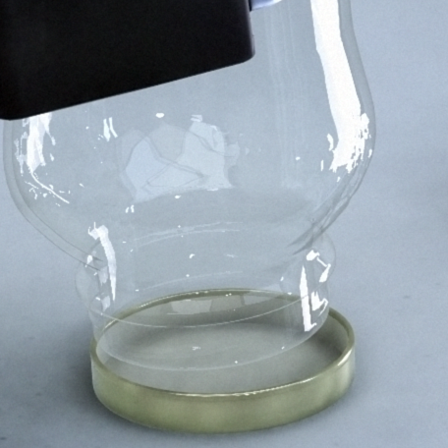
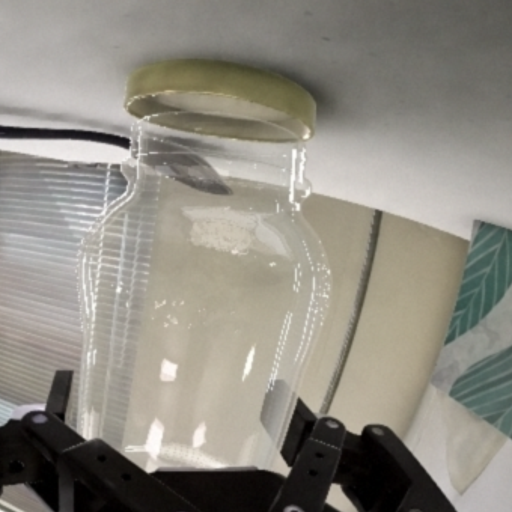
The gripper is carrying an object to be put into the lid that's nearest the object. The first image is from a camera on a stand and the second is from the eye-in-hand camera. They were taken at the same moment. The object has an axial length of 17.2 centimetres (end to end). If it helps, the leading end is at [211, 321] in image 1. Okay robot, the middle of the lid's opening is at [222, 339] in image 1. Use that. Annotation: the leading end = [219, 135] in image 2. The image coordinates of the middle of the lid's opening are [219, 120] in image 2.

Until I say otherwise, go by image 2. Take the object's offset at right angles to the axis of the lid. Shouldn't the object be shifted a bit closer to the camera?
No
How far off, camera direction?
3.1 mm too close to the camera.
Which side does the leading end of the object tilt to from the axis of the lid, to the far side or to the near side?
far side
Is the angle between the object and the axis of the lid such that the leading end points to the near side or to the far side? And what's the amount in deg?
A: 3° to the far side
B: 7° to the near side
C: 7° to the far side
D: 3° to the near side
A
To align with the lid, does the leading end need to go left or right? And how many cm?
left, 0.04 cm
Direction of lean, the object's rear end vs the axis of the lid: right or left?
right
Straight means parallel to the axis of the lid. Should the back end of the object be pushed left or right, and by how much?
Left, 2°
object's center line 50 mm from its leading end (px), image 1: [188, 131]
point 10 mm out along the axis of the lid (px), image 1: [220, 302]
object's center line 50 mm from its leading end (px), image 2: [205, 280]
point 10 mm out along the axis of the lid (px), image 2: [216, 148]
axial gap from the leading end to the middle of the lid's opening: 0.59 cm
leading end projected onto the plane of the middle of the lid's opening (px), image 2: [220, 119]
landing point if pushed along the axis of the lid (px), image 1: [212, 343]
